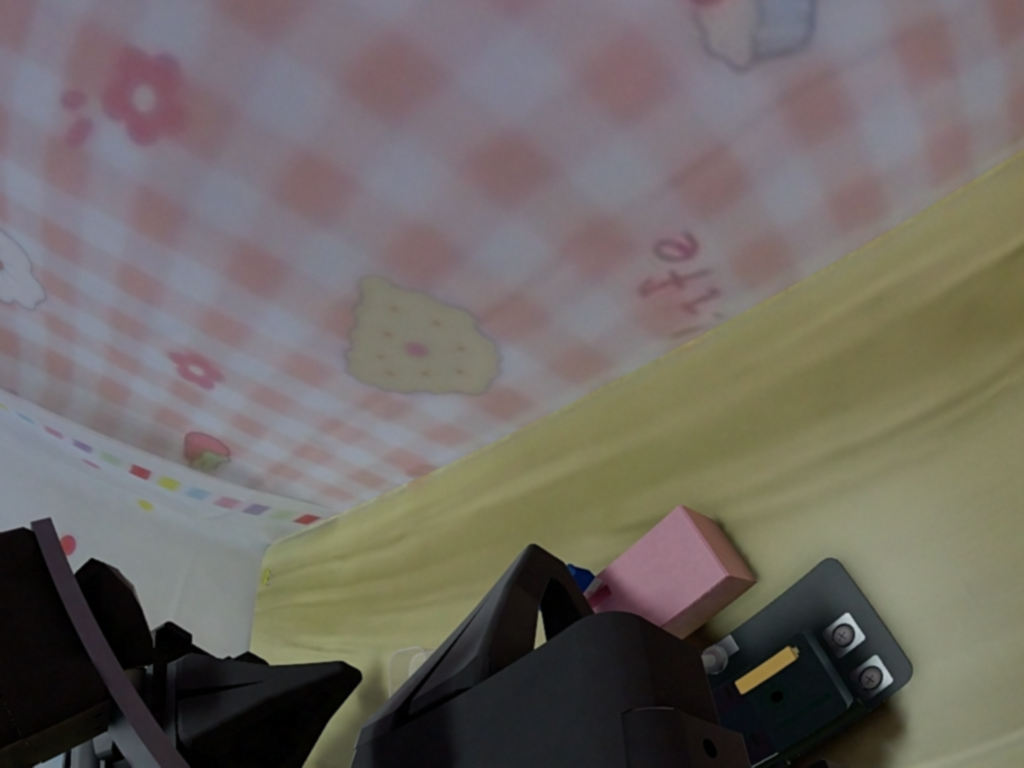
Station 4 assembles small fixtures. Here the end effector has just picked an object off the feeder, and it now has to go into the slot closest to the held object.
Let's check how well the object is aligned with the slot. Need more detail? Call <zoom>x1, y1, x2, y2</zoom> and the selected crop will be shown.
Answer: <zoom>560, 560, 660, 660</zoom>
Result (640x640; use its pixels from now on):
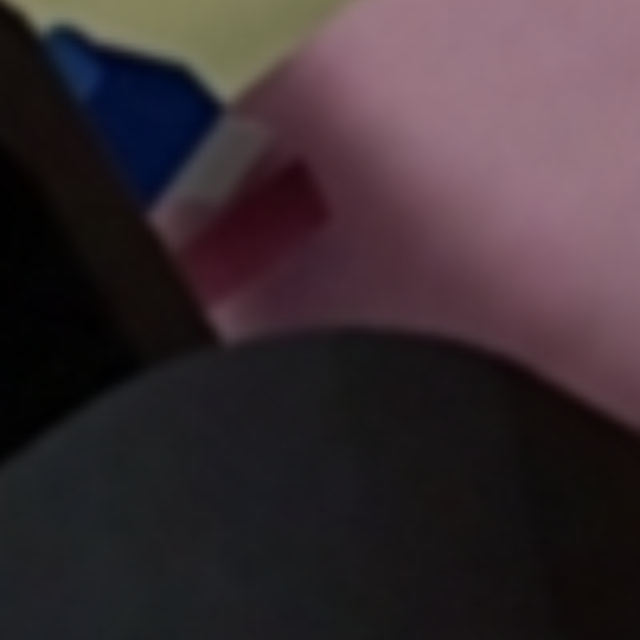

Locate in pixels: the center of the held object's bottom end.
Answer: x=195, y=230

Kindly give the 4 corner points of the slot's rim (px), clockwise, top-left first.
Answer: x=52, y=344, x=301, y=153, x=333, y=217, x=79, y=406

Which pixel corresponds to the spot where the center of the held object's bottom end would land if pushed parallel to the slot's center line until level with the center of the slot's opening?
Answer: x=197, y=230

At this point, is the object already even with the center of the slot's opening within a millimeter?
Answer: Yes

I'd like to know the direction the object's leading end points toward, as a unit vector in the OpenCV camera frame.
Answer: [0.71, 0.42, 0.56]

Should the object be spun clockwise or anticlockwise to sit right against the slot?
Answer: clockwise

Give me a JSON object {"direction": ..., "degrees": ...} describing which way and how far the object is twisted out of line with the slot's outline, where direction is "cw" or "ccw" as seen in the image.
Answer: {"direction": "ccw", "degrees": 17}

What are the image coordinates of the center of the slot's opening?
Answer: x=189, y=283

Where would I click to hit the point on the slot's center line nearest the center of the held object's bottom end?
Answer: x=187, y=283

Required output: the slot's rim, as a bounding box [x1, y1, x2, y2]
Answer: [52, 153, 333, 406]

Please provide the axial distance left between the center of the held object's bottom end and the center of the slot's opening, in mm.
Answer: 0.1 mm

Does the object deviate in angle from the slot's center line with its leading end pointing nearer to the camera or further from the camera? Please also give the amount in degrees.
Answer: Nearer, 1°
